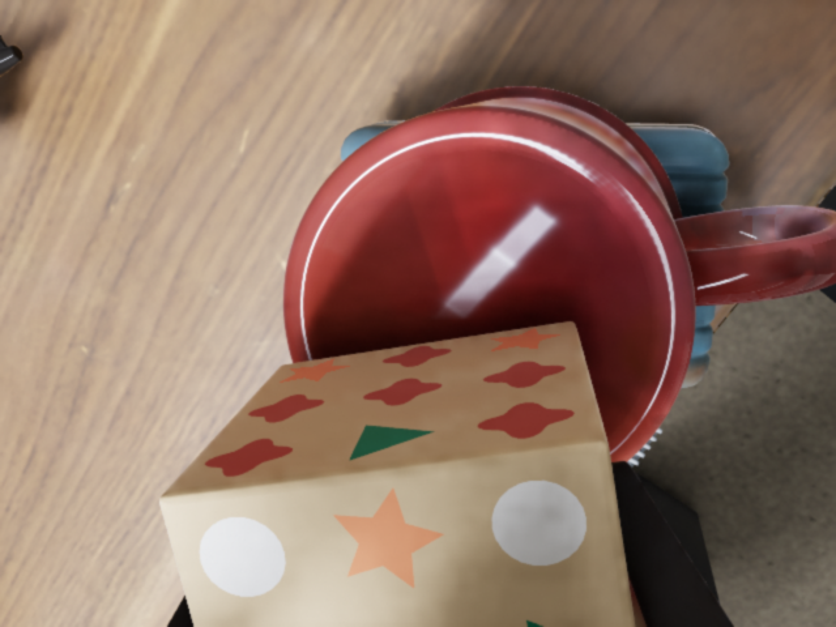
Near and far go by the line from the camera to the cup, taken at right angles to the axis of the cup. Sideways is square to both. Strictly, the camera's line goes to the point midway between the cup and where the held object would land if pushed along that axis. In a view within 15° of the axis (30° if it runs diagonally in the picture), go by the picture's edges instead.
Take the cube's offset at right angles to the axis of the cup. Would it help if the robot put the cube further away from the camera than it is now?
No

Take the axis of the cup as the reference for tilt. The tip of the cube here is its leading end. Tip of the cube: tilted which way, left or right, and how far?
5° to the left

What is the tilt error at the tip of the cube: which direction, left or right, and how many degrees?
Left, 5°

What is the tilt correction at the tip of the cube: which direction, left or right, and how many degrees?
Right, 5°
